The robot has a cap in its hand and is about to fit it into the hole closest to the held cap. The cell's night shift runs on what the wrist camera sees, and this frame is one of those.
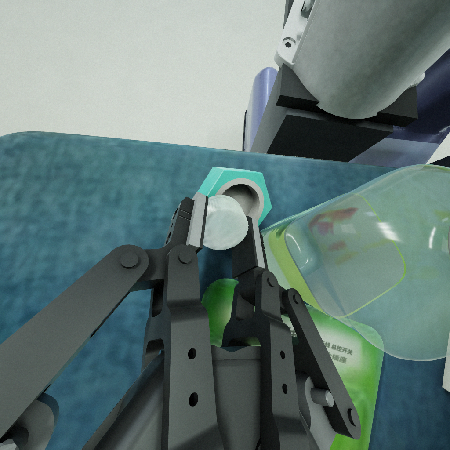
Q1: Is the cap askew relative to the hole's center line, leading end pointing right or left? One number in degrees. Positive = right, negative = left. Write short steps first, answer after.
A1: Leading end at x=219, y=216
10 mm back along its center line: x=221, y=224
If it were straight, that would be at x=224, y=221
The difference has a component of 2.4 px left
At about 1.5 px/mm, that's 2.4 / 1.5 = 1.6 mm
Its back end leans asin(1.6 / 10) = 9° that way, so its leading end points right
Final answer: 9

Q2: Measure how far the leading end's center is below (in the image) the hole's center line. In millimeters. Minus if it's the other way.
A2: 2.7

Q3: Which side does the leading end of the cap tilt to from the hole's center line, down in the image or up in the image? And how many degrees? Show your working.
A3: Leading end at x=219, y=216
10 mm back along its center line: x=221, y=224
If it were straight, that would be at x=224, y=221
The difference has a component of 2.8 px down in the image
At about 1.44 px/mm, that's 2.8 / 1.44 = 1.9 mm
Its back end leans asin(1.9 / 10) = 11° that way, so its leading end points up in the image
Final answer: 11 deg up

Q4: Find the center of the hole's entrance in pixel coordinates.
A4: x=239, y=207

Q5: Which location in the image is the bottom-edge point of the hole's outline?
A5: x=238, y=228

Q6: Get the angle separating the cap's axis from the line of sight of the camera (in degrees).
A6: 33

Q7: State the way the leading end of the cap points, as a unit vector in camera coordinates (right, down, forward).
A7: [-0.17, -0.58, 0.80]

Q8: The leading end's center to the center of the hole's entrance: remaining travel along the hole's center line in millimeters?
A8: 5.0 mm

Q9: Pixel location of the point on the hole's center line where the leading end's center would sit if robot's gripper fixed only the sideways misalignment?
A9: x=241, y=209

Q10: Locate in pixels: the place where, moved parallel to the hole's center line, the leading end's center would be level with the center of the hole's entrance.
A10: x=217, y=213

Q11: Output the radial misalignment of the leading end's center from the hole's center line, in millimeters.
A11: 17.2
